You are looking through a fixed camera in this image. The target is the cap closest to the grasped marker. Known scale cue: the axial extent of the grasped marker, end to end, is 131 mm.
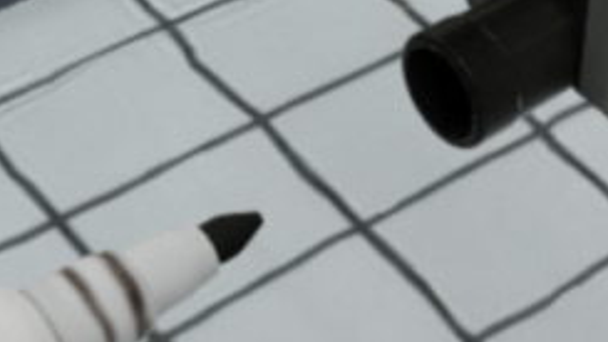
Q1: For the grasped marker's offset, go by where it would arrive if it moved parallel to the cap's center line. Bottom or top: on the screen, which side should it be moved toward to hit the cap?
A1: top
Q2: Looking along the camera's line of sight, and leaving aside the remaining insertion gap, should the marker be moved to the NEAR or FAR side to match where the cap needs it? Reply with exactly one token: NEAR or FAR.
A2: NEAR
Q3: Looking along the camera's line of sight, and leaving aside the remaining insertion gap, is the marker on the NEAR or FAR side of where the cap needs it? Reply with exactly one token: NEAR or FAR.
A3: FAR
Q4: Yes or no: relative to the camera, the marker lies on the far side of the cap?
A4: Yes
